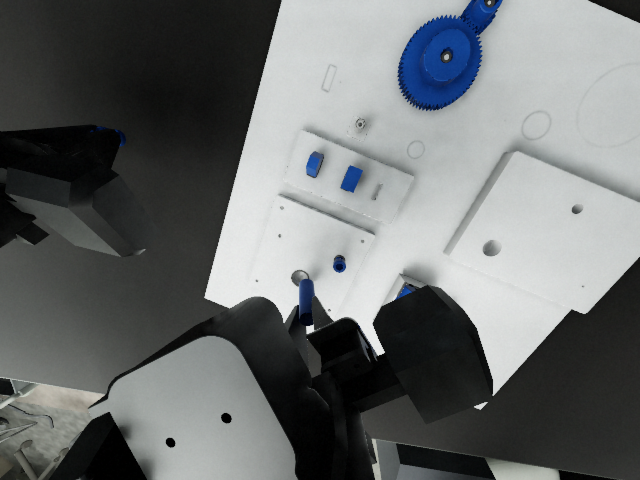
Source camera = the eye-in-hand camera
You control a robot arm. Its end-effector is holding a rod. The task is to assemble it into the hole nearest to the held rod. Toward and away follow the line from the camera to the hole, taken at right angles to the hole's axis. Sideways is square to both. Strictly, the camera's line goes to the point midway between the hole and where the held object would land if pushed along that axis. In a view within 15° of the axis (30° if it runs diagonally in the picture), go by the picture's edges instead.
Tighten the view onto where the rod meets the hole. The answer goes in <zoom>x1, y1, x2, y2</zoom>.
<zoom>250, 240, 350, 340</zoom>
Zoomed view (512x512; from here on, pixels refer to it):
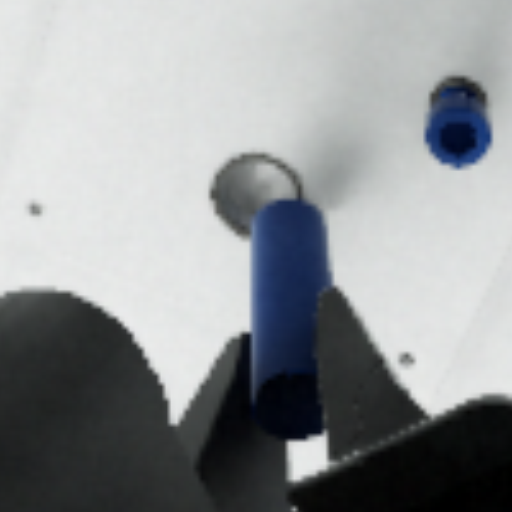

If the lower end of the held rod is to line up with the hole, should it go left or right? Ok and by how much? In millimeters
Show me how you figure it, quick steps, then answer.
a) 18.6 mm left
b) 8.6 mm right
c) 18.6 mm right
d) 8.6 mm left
Leading end at (288, 228), hole at (257, 197)
Gap along the axis ≈ 9.4 mm
Pushed straight in, it lands at (295, 207)
Its miss has a component of 39.1 px right
Scale that way ≈ 4.56 px/mm
Offset = 39.1 / 4.56 = 8.6 mm
Answer: d

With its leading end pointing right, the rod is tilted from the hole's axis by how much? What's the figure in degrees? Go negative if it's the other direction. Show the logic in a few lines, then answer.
Leading end at (288, 228)
30 mm back along its center line: (294, 327)
If it were straight, that would be at (262, 305)
The difference has a component of 38.4 px right
At about 5.46 px/mm, that's 38.4 / 5.46 = 7.0 mm
Its back end leans asin(7.0 / 30) = 13° that way, so its leading end points left
Answer: -13

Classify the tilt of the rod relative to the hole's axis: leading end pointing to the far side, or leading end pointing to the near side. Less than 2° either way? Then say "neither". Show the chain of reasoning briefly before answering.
Leading end at (288, 228)
30 mm back along its center line: (294, 327)
If it were straight, that would be at (262, 305)
The difference has a component of 12.1 px to the far side
At about 4.77 px/mm, that's 12.1 / 4.77 = 2.5 mm
Its back end leans asin(2.5 / 30) = 5° that way, so its leading end points to the near side
Answer: Near side
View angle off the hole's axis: 28°
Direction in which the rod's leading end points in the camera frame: [-0.10, -0.41, 0.91]
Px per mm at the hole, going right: 4.6
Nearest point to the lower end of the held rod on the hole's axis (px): (249, 217)
